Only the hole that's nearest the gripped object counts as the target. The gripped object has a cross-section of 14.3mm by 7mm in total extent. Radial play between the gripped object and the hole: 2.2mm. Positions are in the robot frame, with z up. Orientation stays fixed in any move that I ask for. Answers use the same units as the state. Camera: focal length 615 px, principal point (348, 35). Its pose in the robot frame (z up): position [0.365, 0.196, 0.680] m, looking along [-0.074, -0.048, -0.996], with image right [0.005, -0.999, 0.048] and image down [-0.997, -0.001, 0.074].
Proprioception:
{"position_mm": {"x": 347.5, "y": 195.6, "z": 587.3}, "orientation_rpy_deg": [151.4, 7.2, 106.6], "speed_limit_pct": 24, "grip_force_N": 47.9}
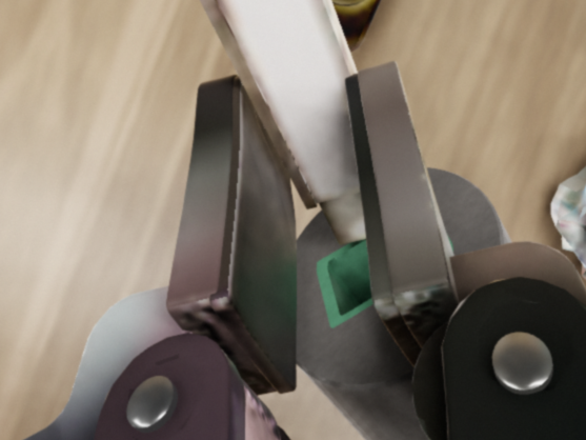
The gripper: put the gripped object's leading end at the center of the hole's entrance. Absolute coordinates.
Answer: {"x": 344.2, "y": 194.0, "z": 592.9}

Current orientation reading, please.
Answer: [151.4, 7.2, 106.6]
